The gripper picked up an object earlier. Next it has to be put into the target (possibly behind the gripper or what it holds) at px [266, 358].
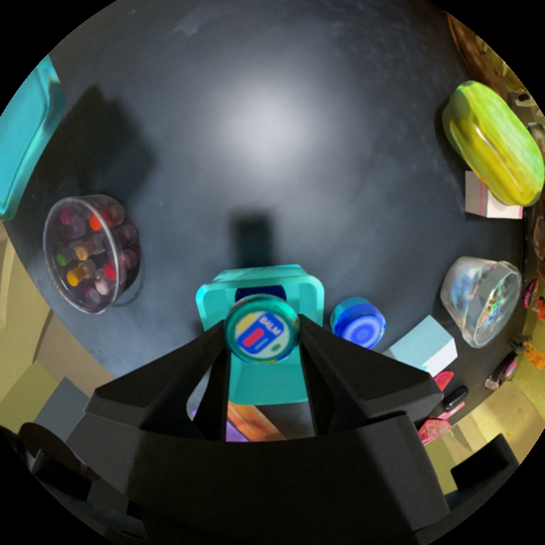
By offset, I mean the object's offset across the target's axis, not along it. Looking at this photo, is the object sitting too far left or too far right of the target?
It's sitting too far left.
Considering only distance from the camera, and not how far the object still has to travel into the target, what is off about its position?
It is too close to the camera
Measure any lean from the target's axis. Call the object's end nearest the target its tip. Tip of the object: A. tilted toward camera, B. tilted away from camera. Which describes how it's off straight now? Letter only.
B
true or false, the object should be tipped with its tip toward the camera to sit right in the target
true
